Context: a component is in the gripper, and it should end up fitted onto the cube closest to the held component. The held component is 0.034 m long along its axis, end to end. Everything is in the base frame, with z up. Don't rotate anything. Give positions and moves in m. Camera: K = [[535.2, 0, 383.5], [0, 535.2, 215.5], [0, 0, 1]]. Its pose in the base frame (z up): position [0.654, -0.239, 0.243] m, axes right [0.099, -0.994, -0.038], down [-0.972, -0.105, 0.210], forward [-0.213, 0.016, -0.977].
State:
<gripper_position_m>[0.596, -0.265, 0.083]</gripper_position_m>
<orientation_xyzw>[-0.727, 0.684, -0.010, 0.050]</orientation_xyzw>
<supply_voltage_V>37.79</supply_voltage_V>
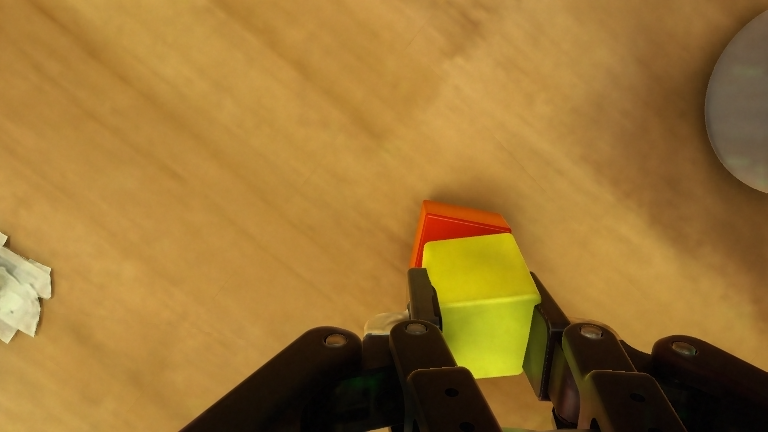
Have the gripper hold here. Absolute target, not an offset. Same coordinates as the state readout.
[0.596, -0.265, 0.083]
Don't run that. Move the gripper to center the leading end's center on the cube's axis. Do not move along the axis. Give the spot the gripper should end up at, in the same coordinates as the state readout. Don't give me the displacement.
[0.593, -0.267, 0.083]
